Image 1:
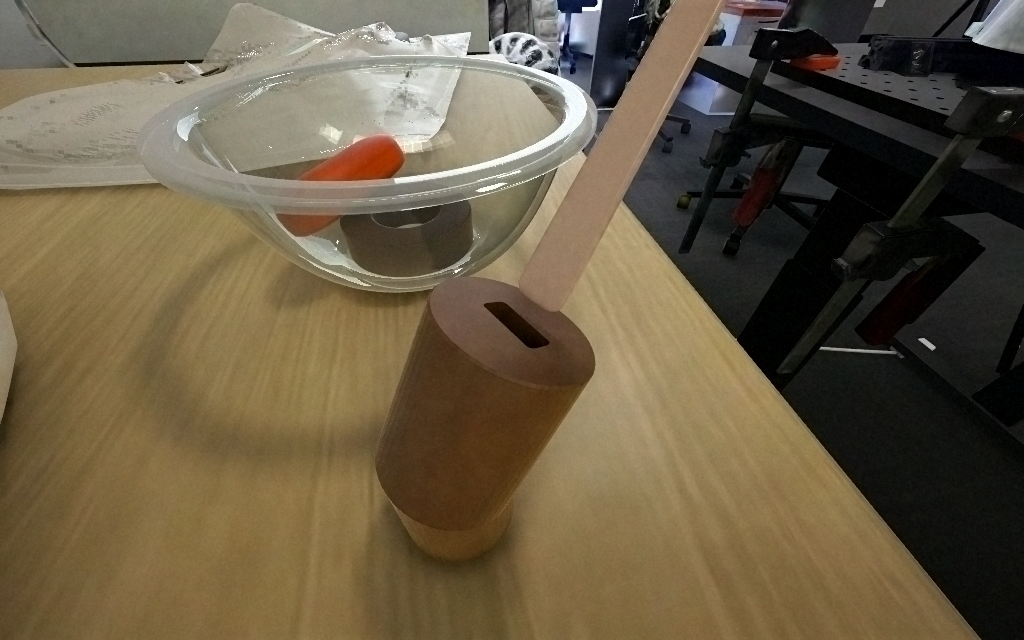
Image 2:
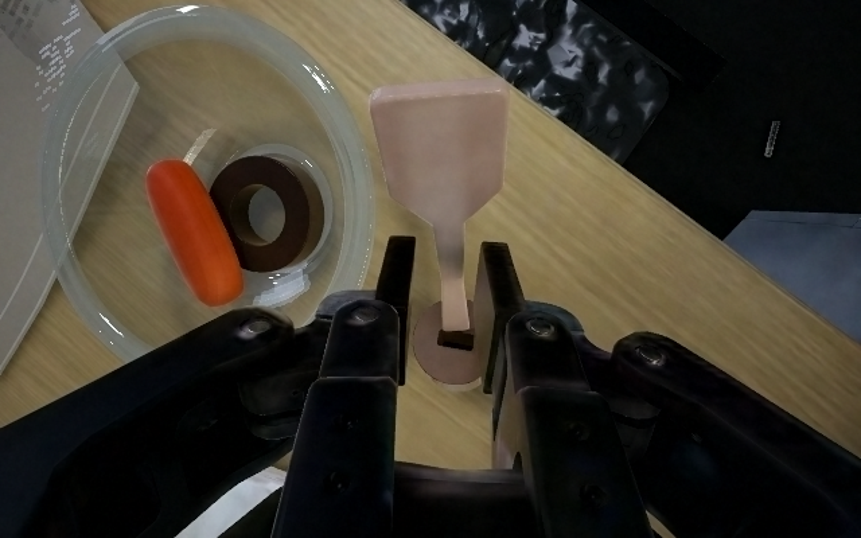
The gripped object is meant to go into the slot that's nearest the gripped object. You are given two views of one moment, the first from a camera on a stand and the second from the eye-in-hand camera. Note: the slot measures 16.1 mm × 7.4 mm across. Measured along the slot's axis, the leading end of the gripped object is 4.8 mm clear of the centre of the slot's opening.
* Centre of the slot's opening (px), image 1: (516, 323)
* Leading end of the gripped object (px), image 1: (536, 302)
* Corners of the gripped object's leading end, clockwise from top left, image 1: (514, 289), (520, 288), (558, 314), (553, 317)
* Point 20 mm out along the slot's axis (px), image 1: (557, 240)
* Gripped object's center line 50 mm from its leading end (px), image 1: (672, 52)
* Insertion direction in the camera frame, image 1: [-0.39, 0.80, 0.46]
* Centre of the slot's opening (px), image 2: (455, 340)
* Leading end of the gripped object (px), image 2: (456, 327)
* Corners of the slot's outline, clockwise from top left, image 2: (439, 328), (475, 334), (472, 351), (436, 345)
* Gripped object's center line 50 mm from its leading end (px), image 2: (453, 291)
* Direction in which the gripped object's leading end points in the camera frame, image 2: [0.07, 0.36, 0.93]
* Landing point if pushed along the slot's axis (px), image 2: (456, 329)
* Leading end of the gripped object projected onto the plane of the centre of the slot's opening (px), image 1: (527, 319)

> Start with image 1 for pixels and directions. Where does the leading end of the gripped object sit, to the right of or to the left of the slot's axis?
Right

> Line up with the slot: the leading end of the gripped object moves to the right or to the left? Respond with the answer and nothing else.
Left

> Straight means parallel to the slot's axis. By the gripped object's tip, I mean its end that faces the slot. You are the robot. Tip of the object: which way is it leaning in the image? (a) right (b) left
b

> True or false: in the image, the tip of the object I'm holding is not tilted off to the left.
False

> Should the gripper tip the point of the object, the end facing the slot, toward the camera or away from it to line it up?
Away from it

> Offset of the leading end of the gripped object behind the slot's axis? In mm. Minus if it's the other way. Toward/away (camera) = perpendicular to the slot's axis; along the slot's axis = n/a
4.1

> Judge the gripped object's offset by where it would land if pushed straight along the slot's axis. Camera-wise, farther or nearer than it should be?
Farther

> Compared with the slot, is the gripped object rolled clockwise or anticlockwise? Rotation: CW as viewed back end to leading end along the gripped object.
Anticlockwise

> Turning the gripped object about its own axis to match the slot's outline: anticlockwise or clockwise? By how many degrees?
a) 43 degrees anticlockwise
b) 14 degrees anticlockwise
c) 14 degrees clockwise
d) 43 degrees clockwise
c

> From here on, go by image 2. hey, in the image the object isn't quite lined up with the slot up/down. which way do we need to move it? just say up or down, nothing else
down

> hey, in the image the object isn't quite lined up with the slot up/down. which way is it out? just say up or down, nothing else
up
